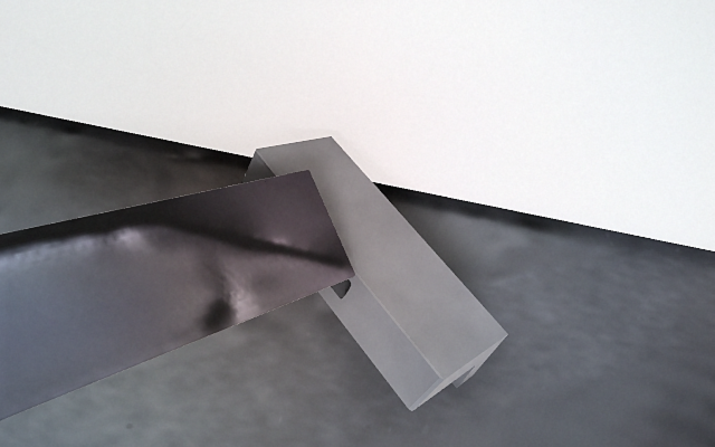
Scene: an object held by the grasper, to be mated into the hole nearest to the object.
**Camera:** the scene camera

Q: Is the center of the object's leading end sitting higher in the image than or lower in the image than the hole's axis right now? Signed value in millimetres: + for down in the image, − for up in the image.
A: -3.3
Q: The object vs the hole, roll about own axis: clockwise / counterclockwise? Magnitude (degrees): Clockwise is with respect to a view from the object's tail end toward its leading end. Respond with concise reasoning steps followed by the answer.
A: Across its leading end, its midline runs from (308, 172) to (353, 274)
Matched to the hole, that would run from (299, 183) to (365, 264)
So it's rolled about 21° clockwise
Answer: 21° clockwise
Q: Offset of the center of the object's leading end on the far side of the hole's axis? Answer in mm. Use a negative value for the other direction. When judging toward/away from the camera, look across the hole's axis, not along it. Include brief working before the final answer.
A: Leading end at (331, 222), hole at (308, 244)
Gap along the axis ≈ 1.7 mm
Pushed straight in, it lands at (336, 221)
Its miss has a component of 33.3 px towards the camera
Scale that way ≈ 2.73 px/mm
Offset = 33.3 / 2.73 = 12.2 mm
Answer: -12.2
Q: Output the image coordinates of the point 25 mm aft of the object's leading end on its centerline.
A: (242, 249)
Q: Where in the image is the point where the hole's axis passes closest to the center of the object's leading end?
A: (303, 246)
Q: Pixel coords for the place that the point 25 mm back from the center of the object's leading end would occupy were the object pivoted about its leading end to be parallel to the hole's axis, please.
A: (243, 249)
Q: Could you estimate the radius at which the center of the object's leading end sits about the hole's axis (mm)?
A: 12.6
